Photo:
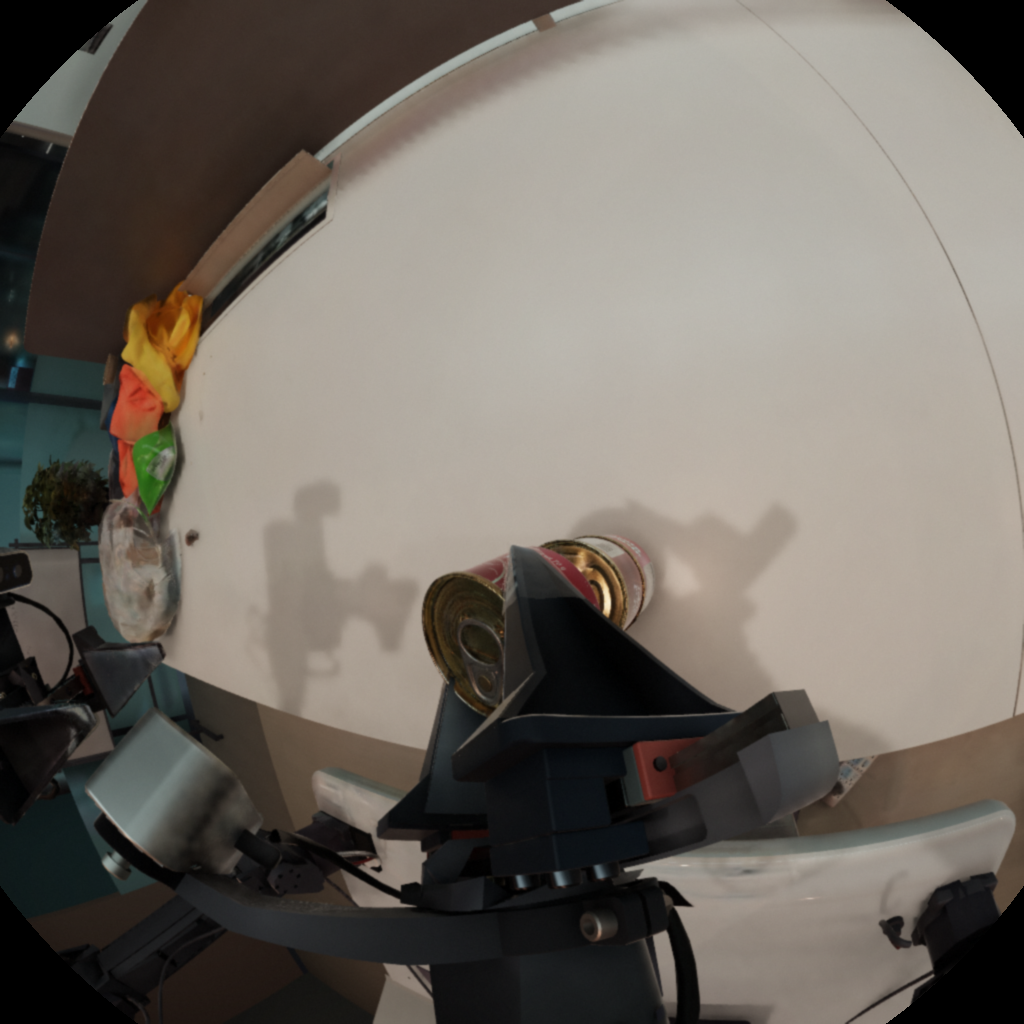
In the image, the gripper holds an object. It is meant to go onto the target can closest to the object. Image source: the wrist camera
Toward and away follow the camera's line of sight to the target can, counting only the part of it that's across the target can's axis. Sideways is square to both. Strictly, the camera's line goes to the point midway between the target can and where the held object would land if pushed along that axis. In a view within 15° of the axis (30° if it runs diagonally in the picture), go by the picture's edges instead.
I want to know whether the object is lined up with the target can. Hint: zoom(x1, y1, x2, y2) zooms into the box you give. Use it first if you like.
zoom(420, 460, 650, 690)
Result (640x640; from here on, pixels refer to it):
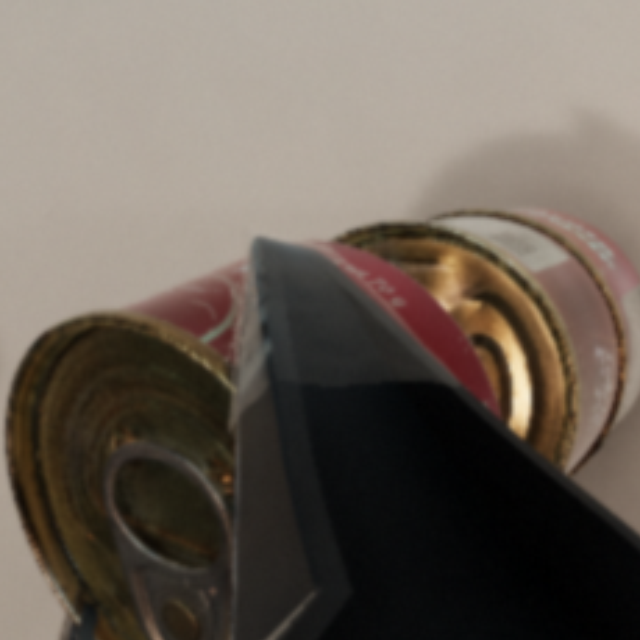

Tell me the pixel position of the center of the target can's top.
(404, 397)

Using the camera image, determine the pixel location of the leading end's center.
(351, 419)

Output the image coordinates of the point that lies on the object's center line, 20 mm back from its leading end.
(258, 477)

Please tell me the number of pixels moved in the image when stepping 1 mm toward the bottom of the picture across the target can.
6.5

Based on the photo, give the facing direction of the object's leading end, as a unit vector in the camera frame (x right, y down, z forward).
[0.65, -0.20, 0.73]

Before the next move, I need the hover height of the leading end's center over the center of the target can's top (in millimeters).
20

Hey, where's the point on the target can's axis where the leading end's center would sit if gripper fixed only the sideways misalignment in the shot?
(353, 423)

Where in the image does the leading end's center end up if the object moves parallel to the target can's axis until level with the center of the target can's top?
(403, 394)

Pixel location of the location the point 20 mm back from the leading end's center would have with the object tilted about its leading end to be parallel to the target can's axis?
(287, 451)

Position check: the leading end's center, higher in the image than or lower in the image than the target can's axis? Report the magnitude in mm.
1 mm higher

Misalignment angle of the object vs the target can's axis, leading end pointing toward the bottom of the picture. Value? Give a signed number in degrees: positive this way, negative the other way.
-4

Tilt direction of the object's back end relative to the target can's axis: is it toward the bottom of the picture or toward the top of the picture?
Down

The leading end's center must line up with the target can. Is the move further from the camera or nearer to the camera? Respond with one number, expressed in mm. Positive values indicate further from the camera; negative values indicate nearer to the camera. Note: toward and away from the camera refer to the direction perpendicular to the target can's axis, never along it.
0

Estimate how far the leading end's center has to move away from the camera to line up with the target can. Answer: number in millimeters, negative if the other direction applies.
0

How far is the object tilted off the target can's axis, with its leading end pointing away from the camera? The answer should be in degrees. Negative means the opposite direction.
-17

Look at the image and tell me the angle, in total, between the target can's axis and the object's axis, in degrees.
18
